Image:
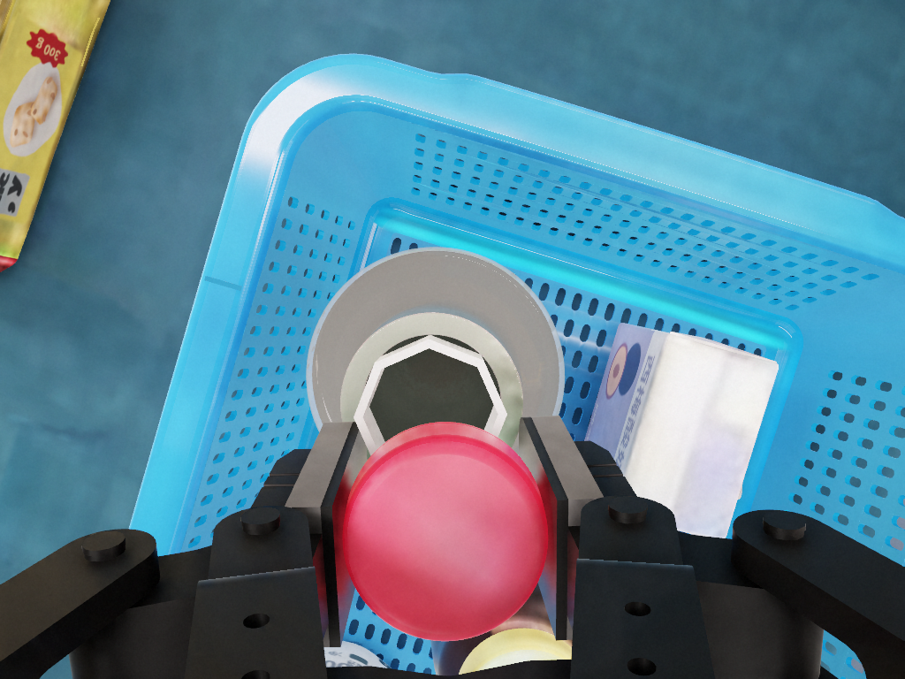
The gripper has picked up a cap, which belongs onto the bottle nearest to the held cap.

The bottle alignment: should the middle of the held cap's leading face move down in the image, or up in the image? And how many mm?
15.2 mm up
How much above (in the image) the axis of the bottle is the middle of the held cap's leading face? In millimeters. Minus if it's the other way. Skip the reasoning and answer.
-15.2
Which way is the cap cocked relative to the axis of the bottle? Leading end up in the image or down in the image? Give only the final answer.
down
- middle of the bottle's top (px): [430, 415]
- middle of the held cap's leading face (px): [444, 518]
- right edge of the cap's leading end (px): [541, 518]
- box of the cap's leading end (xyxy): [347, 421, 541, 616]
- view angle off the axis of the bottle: 9°
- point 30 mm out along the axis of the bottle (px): [425, 449]
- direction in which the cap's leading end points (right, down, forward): [-0.02, 0.01, 1.00]
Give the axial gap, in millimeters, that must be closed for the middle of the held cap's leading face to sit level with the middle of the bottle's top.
Can't tell exactly when looking along the axis: probably 0 to 12 mm. A look from the side would settle it.
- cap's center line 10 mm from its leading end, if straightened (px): [444, 537]
